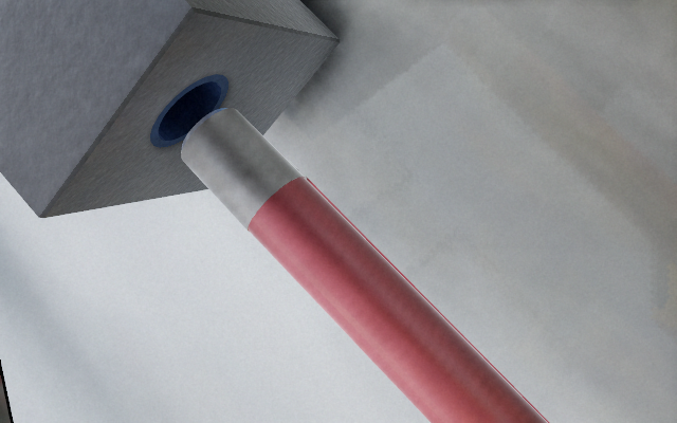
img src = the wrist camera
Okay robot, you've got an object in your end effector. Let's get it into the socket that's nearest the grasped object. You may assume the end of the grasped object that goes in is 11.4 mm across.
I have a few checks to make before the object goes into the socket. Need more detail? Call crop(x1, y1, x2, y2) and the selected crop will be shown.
crop(140, 0, 440, 300)
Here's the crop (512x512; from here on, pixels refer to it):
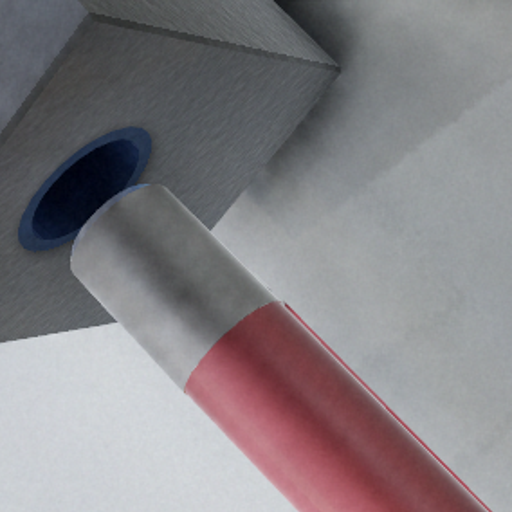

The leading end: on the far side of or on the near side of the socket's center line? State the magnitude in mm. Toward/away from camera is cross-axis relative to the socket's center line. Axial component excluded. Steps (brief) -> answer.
Leading end at (112, 223), socket at (86, 190)
Gap along the axis ≈ 5.2 mm
Pushed straight in, it lands at (74, 182)
Its miss has a component of 13.5 px to the near side
Scale that way ≈ 4.47 px/mm
Offset = 13.5 / 4.47 = 3.0 mm
Final answer: Near side, 3.0 mm

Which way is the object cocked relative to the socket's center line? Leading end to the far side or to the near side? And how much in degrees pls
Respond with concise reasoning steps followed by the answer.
If it were straight, the object would be seen about 69° from end-on
It's seen about 69° from end-on
Its tail end leans 69 - 69 = 0°
Final answer: 0°

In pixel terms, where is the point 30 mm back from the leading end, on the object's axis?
(345, 463)

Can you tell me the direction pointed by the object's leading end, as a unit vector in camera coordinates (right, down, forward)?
[-0.69, -0.70, 0.18]

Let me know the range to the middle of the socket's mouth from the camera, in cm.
12.7 cm

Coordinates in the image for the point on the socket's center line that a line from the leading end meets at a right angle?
(123, 229)
